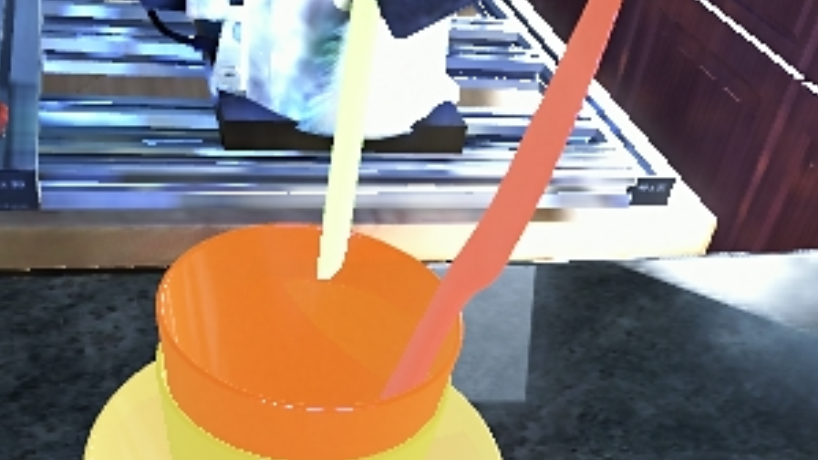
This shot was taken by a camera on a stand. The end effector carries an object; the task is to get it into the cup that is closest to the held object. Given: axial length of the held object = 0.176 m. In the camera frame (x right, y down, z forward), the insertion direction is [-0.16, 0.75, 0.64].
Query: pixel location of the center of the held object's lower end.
x=326, y=275
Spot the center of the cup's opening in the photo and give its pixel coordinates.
x=314, y=307
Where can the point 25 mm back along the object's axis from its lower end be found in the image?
x=338, y=181
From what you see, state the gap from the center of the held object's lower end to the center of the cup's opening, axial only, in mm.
6.9 mm
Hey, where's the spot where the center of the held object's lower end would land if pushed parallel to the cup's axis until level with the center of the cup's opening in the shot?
x=323, y=298
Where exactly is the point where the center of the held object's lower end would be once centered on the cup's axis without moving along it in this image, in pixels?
x=316, y=284
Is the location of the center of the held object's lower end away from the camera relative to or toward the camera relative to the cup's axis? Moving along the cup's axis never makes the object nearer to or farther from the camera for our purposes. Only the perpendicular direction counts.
away
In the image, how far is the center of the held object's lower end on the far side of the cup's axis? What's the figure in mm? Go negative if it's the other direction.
+4.3
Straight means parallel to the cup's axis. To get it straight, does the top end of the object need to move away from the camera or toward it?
Toward
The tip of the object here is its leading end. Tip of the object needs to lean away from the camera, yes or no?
Yes
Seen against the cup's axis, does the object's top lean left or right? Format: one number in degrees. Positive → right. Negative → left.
+0.9
